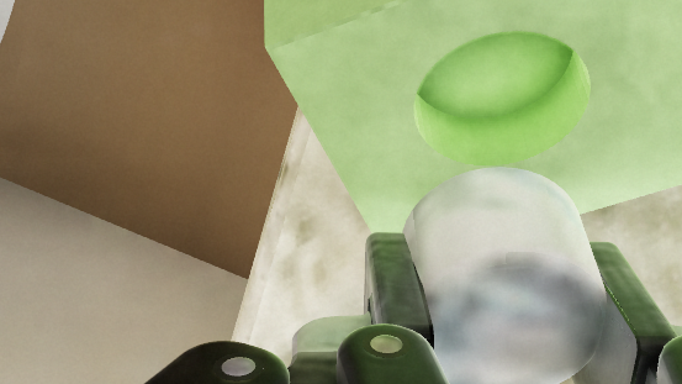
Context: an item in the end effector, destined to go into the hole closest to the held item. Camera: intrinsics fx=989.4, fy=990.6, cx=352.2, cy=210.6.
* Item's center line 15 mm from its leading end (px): [503, 301]
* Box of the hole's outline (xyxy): [413, 31, 590, 165]
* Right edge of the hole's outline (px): [590, 81]
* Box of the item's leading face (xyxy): [400, 167, 581, 310]
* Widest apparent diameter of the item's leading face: 182 px
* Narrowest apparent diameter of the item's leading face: 141 px
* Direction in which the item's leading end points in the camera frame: [-0.02, -0.59, 0.81]
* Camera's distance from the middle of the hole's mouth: 18.5 cm
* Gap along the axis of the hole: 28.1 mm
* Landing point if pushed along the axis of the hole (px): [466, 129]
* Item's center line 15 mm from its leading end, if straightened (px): [506, 314]
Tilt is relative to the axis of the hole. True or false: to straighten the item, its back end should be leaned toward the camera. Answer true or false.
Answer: false
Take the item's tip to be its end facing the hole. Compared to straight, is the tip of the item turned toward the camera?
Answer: No
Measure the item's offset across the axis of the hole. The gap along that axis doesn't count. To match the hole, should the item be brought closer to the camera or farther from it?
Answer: Closer
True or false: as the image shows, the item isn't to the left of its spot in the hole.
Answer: False
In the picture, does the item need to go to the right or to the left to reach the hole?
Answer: It needs to go to the right.
